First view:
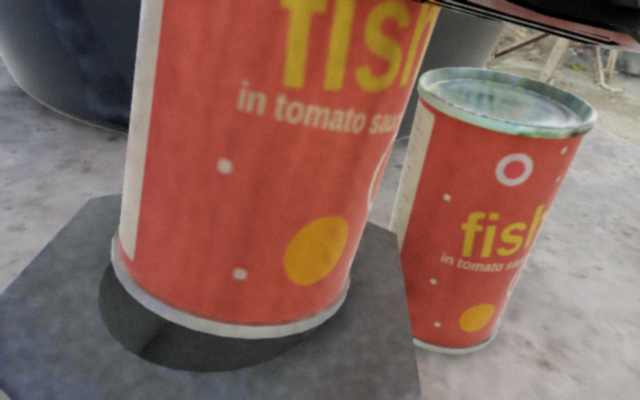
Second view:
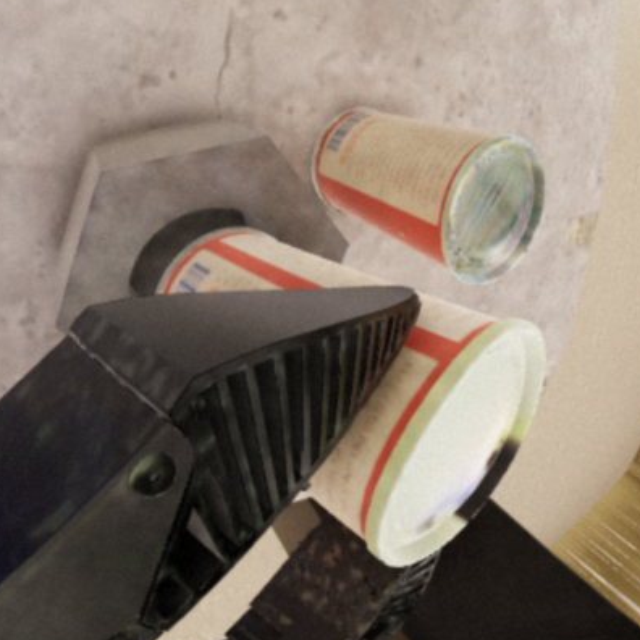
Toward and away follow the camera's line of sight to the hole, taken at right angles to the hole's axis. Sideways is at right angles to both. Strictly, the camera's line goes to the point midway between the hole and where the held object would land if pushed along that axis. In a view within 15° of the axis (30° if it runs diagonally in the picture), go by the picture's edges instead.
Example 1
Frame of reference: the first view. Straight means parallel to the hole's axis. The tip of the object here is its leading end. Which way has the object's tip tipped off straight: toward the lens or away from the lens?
Toward the lens, by 7.0°.

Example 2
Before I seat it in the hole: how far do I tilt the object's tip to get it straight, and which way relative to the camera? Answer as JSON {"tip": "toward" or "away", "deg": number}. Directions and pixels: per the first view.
{"tip": "away", "deg": 7.0}

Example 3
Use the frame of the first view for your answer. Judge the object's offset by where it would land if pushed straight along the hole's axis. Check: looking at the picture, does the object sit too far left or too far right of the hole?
Too far right

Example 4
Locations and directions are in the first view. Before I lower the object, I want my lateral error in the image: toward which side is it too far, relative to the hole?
The right.

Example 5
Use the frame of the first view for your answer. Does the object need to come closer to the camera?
No.

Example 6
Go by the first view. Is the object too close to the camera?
Yes.

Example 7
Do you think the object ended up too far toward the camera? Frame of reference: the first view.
Yes

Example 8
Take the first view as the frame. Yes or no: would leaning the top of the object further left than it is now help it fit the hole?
yes

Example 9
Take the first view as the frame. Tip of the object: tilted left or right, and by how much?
Left by 10.7°

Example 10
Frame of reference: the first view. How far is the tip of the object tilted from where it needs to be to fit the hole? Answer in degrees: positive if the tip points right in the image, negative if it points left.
-10.7°
